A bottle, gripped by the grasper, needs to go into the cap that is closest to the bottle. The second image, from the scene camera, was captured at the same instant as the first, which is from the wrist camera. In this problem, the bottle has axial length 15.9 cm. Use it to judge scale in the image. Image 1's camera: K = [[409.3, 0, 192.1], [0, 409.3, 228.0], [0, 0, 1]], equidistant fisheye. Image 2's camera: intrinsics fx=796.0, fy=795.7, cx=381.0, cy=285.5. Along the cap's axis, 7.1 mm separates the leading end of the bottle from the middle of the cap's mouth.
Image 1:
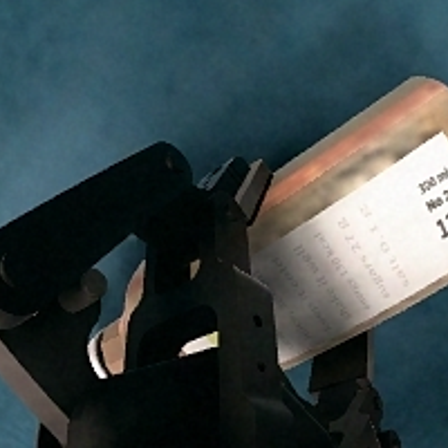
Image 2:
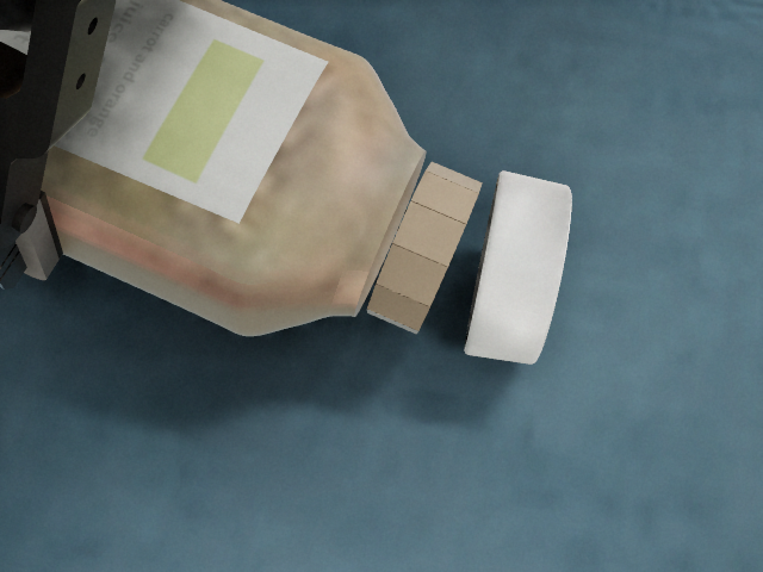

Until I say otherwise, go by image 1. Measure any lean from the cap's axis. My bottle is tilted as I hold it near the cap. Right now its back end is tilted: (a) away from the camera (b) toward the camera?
b
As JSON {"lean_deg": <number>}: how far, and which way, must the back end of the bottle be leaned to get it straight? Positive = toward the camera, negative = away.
{"lean_deg": -4}
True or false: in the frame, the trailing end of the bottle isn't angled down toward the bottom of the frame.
False
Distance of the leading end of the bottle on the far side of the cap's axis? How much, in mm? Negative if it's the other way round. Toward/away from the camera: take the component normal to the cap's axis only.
-5.9
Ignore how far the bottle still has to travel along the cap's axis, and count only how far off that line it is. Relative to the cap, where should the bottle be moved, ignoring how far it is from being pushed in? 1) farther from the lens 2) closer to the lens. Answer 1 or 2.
1
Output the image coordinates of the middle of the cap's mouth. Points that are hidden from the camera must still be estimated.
[131, 361]
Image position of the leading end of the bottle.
[131, 356]
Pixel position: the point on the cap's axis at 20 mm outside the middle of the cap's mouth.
[157, 338]
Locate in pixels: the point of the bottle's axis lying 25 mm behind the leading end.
[172, 335]
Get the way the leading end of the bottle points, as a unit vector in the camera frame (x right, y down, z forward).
[-0.75, 0.51, 0.41]
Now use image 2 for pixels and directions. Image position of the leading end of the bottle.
[448, 259]
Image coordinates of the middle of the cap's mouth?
[481, 262]
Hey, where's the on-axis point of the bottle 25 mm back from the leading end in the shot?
[343, 214]
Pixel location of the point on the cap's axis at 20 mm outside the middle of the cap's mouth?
[393, 246]
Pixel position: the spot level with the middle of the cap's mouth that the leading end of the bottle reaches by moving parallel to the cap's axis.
[481, 265]
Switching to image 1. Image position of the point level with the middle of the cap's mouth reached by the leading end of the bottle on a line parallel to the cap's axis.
[122, 364]
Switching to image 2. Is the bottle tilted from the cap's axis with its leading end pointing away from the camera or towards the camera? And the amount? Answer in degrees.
2° away
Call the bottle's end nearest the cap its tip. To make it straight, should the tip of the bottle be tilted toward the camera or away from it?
The tip should be tilted 2° toward the camera.
